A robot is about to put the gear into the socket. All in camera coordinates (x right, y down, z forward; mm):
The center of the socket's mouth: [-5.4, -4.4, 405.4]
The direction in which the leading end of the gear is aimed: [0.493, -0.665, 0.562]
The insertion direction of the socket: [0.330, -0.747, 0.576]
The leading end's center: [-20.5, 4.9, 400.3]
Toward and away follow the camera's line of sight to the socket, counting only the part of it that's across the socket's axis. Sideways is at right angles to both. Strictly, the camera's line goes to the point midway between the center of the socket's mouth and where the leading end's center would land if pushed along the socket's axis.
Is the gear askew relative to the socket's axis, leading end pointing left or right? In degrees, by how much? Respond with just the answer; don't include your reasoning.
10° right

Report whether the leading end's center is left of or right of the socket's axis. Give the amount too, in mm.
10 mm left

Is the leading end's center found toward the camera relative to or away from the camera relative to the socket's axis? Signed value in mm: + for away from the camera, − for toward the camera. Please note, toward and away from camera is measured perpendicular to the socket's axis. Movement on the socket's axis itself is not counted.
5
